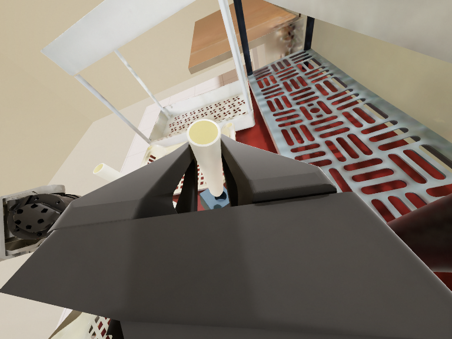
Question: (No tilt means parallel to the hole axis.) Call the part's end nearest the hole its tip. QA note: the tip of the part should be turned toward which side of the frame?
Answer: Left
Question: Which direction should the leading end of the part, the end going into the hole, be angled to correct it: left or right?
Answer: left
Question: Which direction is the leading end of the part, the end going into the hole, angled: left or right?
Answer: right
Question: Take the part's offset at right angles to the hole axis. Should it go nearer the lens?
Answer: No
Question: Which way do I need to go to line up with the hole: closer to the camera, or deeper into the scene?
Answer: Deeper into the scene.
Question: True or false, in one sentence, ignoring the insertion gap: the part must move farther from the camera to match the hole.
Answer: True, it must move farther from the camera.
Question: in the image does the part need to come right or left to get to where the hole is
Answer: right
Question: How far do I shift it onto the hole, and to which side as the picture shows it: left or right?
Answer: 6.0 mm to the right
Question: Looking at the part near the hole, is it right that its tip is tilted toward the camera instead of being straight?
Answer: No
